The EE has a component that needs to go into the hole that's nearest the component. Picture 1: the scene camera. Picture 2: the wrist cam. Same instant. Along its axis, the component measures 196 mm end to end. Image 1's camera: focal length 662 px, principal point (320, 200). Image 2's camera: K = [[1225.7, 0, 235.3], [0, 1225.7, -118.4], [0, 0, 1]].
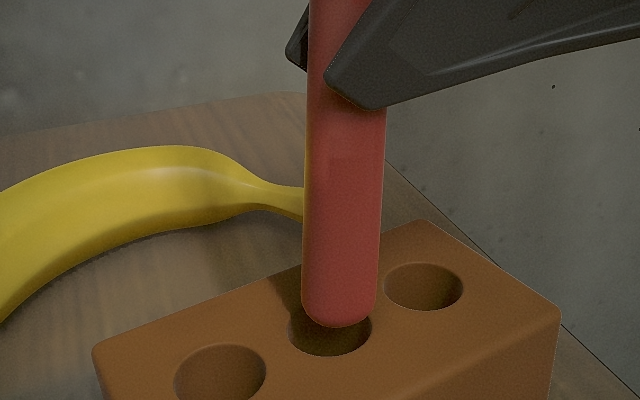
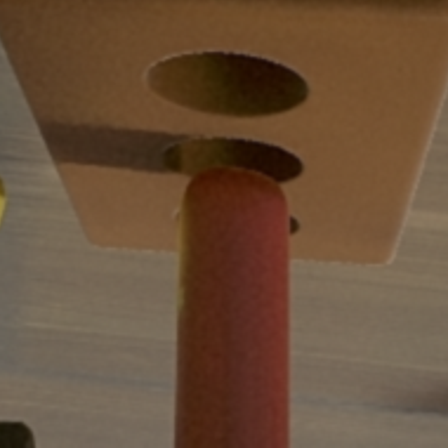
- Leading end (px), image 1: (337, 317)
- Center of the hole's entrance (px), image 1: (328, 326)
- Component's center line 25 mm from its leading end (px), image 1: (338, 223)
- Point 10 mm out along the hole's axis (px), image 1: (327, 292)
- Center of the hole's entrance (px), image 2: (232, 163)
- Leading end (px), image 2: (234, 174)
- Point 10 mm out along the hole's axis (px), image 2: (226, 232)
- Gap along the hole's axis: 2.3 mm
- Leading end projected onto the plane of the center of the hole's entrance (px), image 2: (235, 158)
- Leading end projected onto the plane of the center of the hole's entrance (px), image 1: (337, 324)

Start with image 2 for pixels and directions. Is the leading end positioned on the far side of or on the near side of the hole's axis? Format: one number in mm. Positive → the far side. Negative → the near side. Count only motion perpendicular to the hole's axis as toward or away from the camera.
-2.1

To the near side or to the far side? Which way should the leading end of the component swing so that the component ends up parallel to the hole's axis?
Near side

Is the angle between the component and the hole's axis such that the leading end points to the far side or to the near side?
Far side

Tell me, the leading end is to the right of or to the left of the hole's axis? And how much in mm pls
0.5 mm right

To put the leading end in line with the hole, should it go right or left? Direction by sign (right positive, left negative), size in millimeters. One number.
-0.5

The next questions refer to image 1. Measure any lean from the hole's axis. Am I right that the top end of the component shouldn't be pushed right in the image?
Yes

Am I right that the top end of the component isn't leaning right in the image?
No

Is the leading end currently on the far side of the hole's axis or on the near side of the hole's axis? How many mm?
0.5 mm to the far side

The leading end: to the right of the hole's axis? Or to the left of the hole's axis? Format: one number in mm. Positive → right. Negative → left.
2.1
